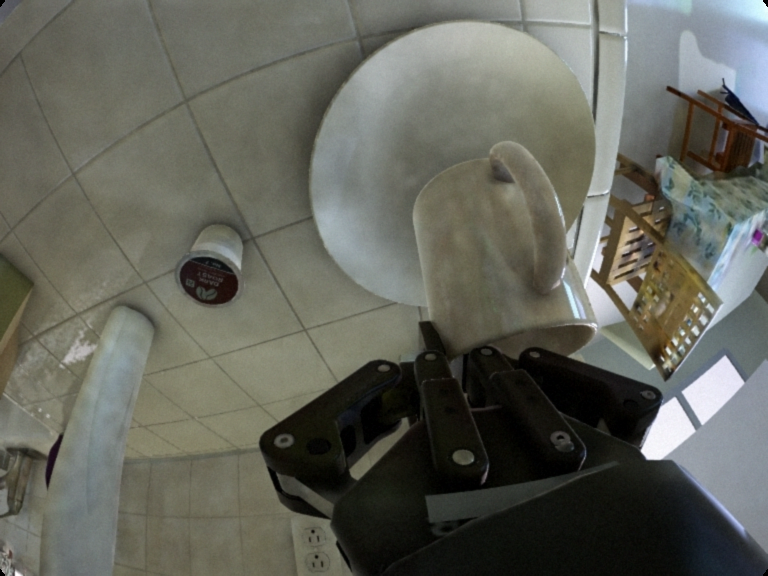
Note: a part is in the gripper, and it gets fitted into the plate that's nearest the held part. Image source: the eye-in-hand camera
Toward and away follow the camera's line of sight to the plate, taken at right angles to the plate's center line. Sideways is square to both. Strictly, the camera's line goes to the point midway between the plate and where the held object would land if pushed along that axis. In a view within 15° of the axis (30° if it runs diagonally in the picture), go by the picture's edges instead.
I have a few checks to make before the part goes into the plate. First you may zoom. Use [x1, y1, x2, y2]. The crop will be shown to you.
[260, 0, 730, 470]
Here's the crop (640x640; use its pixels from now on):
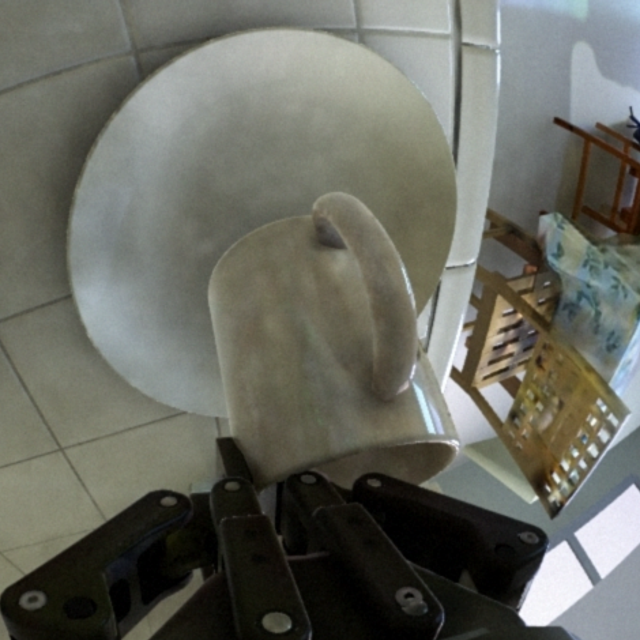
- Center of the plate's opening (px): (294, 256)
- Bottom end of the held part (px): (293, 281)
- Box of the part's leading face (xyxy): [209, 213, 373, 334]
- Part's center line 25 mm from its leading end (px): (307, 323)
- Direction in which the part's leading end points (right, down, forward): [-0.08, -0.86, 0.50]
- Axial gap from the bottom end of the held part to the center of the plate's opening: 14 mm
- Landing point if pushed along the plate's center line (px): (281, 268)
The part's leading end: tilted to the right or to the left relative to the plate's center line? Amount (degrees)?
Right, 17°
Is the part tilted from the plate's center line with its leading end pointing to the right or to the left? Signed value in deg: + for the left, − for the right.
-17
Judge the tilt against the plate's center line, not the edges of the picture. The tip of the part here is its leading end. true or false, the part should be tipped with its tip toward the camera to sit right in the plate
false
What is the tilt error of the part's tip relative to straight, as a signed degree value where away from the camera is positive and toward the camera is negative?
-8°
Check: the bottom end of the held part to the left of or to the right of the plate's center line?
Left
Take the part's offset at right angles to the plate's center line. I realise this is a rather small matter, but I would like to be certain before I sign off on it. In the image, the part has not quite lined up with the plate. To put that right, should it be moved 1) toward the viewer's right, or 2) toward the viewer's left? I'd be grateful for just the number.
1
